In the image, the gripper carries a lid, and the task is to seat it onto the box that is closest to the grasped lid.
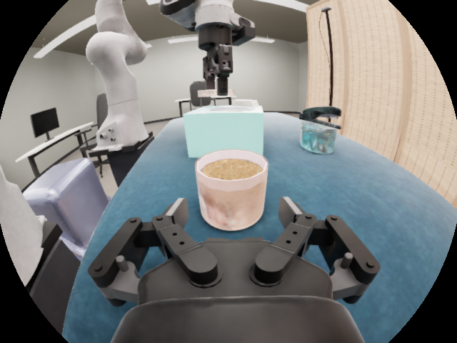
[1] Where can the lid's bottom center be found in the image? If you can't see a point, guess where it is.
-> [216, 96]

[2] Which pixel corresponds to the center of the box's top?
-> [228, 107]

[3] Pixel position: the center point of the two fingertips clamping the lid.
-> [216, 97]

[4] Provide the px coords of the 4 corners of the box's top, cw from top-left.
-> [182, 114], [205, 105], [261, 105], [263, 112]

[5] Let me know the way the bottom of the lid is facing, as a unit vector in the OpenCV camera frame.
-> [0.01, 0.88, 0.47]

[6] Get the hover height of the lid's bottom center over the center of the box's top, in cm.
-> 3.04

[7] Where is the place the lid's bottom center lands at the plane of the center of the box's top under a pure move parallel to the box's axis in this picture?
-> [216, 108]
